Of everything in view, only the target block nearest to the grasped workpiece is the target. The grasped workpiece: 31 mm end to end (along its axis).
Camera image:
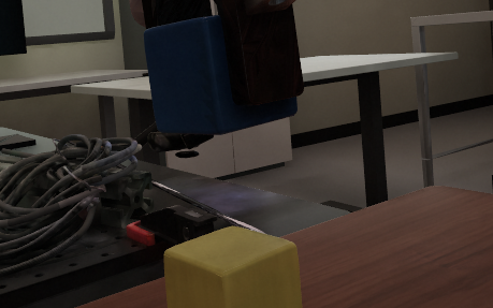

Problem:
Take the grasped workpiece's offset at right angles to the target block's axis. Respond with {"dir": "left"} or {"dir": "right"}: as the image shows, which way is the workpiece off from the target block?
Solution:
{"dir": "right"}
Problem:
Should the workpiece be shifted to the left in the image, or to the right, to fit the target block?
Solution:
It should be shifted to the left.
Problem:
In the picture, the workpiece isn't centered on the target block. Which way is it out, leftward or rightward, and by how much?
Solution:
Rightward, 2.4 mm
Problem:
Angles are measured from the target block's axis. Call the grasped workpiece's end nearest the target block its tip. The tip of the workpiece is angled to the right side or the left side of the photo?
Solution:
It is angled to the right side.
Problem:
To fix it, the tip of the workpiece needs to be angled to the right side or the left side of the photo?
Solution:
It needs to be angled to the left side.
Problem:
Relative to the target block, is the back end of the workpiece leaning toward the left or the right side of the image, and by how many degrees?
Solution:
Toward the left side, 3.6 degrees
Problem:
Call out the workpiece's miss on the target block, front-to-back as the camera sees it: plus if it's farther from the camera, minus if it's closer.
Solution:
-1.8 mm
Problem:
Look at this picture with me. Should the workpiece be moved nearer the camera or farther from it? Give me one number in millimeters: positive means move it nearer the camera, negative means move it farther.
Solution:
-1.8 mm
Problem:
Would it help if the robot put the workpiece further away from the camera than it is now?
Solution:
Yes
